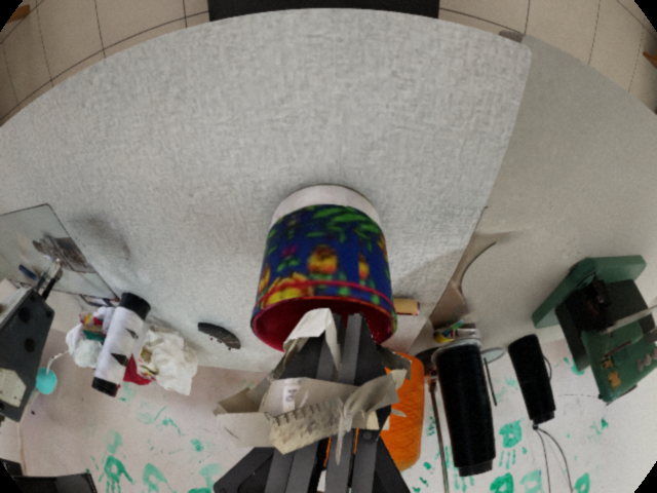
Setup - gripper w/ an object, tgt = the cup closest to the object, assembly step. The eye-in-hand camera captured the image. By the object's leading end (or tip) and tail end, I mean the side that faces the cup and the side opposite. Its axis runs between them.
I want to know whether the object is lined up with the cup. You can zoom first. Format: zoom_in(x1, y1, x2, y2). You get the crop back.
zoom_in(210, 203, 500, 493)
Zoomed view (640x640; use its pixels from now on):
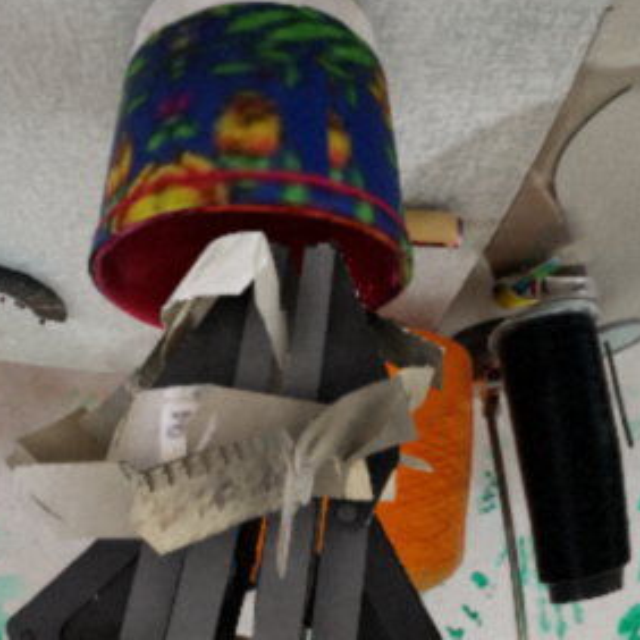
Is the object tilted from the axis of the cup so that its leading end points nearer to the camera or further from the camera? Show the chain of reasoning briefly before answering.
Leading end at [285, 325]
10 mm back along its center line: [285, 366]
If it were straight, that would be at [286, 367]
The difference has a component of 1.4 px nearer to the camera
At about 1.42 px/mm, that's 1.4 / 1.42 = 1.0 mm
Its tail end leans asin(1.0 / 10) = 6° that way, so its leading end points further from the camera
Answer: further
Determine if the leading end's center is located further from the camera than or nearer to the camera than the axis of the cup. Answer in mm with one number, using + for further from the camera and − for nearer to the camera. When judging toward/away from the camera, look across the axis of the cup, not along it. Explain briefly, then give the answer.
Leading end at [285, 325], cup at [250, 286]
Gap along the axis ≈ 16.0 mm
Pushed straight in, it lands at [284, 261]
Its miss has a component of 24.6 px nearer to the camera
Scale that way ≈ 1.84 px/mm
Offset = 24.6 / 1.84 = 13.4 mm
Answer: -13.4
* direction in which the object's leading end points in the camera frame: [0.02, -0.65, 0.76]
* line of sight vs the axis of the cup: 64 degrees
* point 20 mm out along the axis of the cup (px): [249, 361]
